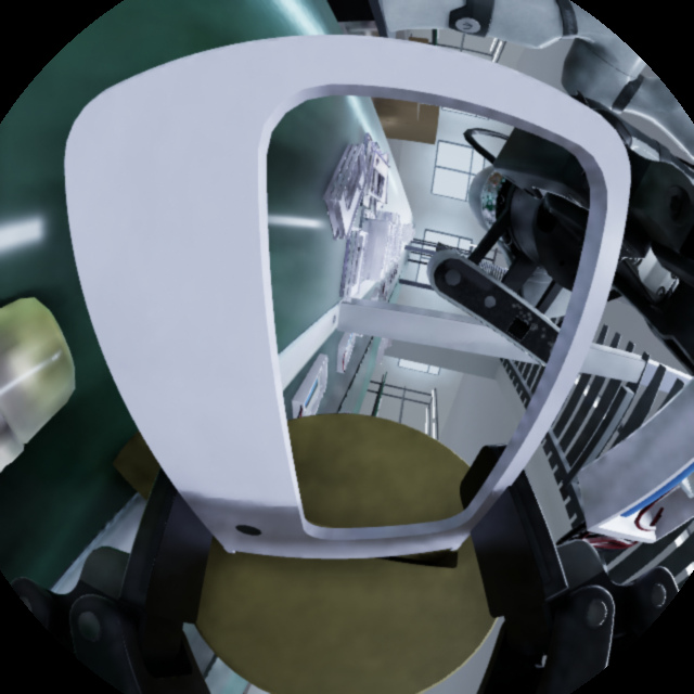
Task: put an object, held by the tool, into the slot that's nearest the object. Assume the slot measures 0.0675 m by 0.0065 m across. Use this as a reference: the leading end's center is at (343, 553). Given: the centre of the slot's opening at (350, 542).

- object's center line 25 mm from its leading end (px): (345, 519)
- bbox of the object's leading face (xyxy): [227, 535, 456, 552]
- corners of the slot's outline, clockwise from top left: (250, 500), (458, 549), (456, 568), (242, 516)
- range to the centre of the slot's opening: 9.1 cm
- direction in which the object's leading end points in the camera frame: [-0.03, 0.86, 0.51]
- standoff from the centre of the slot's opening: 2.5 mm
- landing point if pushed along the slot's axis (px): (342, 555)
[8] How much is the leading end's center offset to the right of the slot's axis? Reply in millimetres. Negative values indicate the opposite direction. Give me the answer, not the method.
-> -2.3
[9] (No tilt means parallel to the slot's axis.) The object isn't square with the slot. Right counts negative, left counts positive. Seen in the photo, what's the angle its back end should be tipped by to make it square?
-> -3°
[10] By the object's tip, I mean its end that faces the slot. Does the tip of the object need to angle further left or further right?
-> Further left
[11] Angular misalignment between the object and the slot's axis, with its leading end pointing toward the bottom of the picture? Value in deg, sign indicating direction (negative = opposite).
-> 5
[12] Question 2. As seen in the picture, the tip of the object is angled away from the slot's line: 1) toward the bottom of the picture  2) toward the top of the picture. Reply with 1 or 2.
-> 1
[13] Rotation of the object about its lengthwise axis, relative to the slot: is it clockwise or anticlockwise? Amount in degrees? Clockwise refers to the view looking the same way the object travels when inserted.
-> 16 deg anticlockwise
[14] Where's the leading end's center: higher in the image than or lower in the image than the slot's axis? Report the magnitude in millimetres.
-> 4.4 mm lower
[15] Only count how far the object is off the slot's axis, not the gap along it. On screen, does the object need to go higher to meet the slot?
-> Yes
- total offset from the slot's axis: 4.9 mm
